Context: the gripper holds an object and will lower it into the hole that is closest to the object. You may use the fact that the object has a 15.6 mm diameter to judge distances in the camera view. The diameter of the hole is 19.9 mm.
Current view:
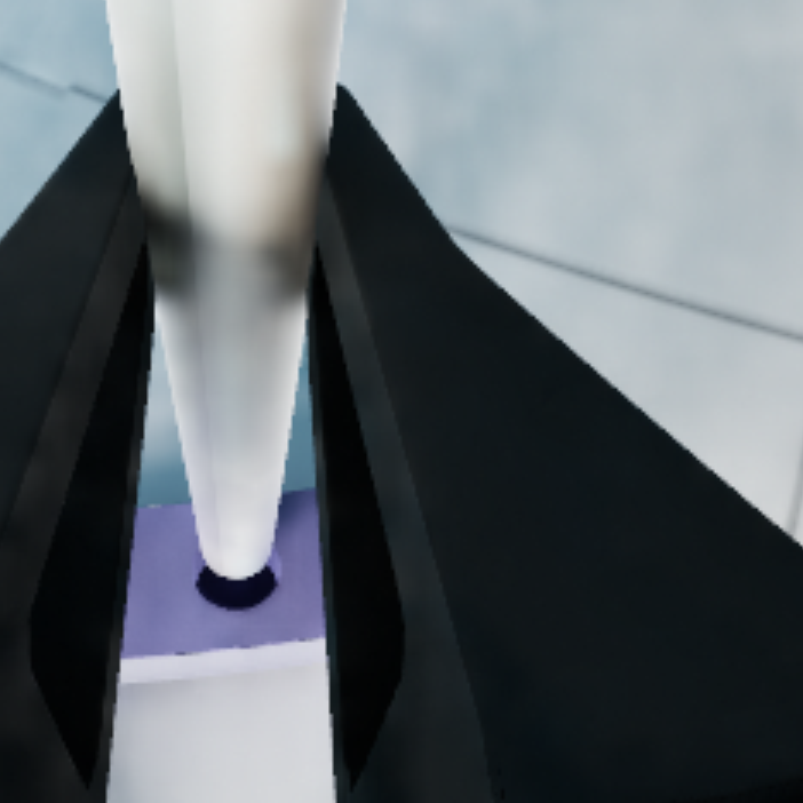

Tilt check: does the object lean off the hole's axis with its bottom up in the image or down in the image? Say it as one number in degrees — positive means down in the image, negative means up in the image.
-4
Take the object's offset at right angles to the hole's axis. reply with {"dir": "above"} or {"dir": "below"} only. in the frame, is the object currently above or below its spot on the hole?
{"dir": "above"}
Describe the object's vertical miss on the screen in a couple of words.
Too far up
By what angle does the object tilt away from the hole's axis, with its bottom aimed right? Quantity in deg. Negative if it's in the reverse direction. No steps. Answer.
0
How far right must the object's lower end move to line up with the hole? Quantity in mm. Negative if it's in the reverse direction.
0
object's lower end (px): (236, 546)
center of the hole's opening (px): (236, 569)
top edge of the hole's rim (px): (235, 528)
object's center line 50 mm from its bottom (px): (235, 504)
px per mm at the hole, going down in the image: 4.1
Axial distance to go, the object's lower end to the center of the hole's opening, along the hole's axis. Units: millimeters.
Can't tell exactly when looking along the axis: roughly 0 to 12 mm. A side view would help.
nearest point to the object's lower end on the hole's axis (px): (235, 568)
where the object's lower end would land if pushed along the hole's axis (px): (236, 547)
